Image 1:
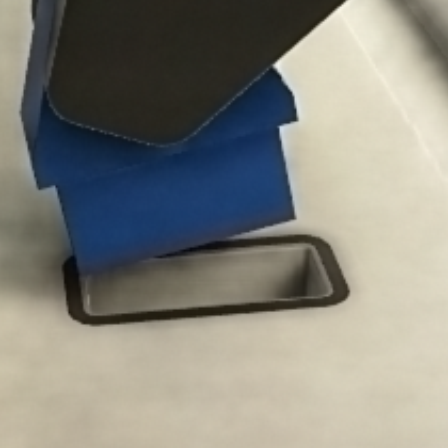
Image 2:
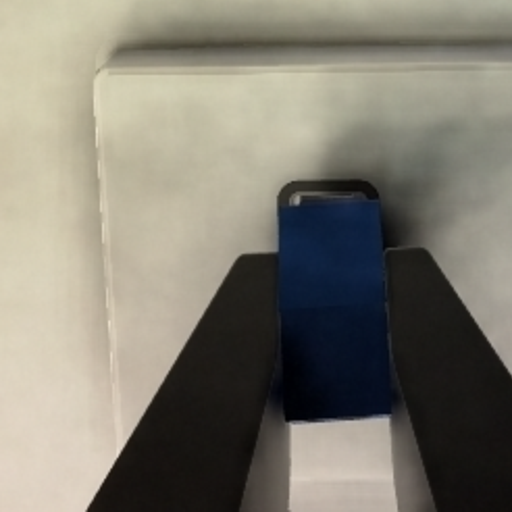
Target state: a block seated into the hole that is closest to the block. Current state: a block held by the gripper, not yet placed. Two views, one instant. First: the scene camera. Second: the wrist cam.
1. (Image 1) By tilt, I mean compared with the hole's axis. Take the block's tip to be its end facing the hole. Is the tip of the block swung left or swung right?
It's swung right.
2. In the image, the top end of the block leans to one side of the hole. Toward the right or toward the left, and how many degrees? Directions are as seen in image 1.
Toward the left, 11°
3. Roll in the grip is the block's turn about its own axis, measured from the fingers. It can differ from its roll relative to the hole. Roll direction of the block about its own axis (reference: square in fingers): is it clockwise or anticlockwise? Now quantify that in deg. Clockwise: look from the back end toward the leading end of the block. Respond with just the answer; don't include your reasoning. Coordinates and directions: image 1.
1° anticlockwise
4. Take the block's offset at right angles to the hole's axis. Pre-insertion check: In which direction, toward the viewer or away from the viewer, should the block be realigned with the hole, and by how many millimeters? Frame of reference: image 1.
Toward the viewer, 1 mm
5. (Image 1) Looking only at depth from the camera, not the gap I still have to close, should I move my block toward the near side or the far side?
Toward the near side.
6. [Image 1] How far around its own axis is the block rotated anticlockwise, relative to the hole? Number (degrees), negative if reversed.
+3
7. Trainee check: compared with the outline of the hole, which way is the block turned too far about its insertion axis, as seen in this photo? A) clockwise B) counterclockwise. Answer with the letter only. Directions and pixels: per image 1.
B
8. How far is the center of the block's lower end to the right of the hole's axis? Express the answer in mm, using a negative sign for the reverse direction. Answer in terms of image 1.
-2
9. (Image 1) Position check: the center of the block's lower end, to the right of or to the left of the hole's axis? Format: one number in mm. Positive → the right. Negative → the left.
-2
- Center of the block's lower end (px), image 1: [180, 228]
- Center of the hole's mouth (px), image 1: [203, 277]
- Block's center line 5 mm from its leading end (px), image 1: [168, 176]
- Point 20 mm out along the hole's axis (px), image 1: [202, 59]
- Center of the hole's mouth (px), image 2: [330, 279]
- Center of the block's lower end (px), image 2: [336, 282]
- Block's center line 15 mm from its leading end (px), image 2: [336, 324]
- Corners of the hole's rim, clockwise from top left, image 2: [293, 196], [363, 195], [365, 359], [298, 360]
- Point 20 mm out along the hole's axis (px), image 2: [324, 372]
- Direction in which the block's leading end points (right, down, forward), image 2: [-0.01, -0.03, 1.00]
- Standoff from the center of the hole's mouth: 4 mm
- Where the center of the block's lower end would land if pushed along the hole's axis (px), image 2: [337, 264]
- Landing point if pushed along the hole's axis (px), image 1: [181, 273]
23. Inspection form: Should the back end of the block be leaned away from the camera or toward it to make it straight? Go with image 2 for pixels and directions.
The back end should be leaned 11° away from the camera.
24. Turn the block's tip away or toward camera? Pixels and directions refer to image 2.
toward
